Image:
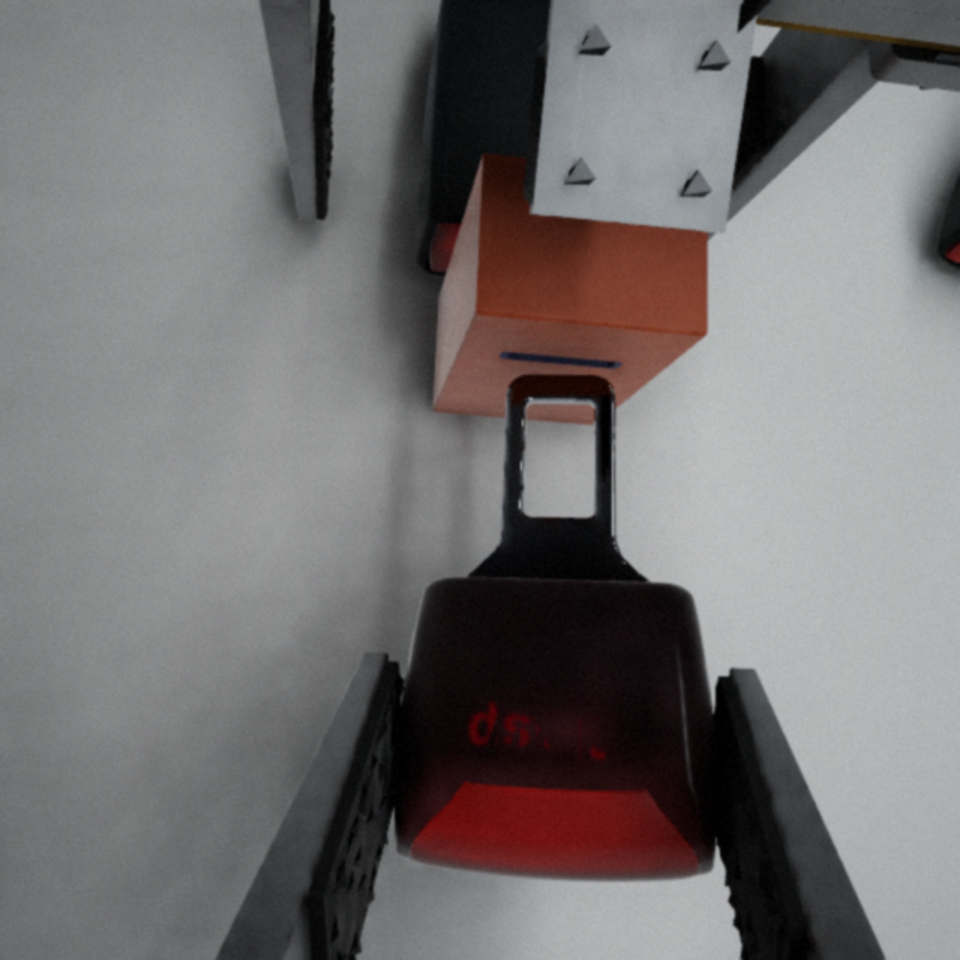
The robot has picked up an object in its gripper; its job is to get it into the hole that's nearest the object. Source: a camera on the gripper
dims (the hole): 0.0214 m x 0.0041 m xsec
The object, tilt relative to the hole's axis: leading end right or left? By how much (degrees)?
Left, 0.6 degrees
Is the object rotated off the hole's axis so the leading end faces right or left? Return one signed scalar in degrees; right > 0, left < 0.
-0.6
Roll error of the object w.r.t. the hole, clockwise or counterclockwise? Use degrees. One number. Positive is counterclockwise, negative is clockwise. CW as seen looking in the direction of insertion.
12.9
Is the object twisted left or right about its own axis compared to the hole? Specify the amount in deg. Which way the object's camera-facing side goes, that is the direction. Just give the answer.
Left, 12.9 degrees
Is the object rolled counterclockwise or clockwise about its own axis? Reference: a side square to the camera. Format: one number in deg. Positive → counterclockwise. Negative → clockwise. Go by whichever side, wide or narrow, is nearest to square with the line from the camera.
-0.6
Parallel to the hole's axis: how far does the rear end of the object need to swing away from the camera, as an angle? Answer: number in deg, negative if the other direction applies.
9.5
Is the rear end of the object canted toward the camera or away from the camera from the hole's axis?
Toward
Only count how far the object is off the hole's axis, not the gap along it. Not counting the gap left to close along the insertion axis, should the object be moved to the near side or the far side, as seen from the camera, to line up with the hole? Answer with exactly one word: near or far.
far
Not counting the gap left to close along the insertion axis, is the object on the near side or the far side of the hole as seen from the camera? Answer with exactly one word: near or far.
near
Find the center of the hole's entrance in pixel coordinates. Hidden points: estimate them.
(560, 360)
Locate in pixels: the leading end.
(560, 376)
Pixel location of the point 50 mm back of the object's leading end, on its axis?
(556, 640)
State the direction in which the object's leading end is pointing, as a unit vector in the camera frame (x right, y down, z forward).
[0.05, -0.94, 0.33]
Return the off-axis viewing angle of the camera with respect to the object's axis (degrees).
64.0 degrees
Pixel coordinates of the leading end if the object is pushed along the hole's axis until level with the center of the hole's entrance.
(561, 352)
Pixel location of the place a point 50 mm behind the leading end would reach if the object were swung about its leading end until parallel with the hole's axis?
(552, 644)
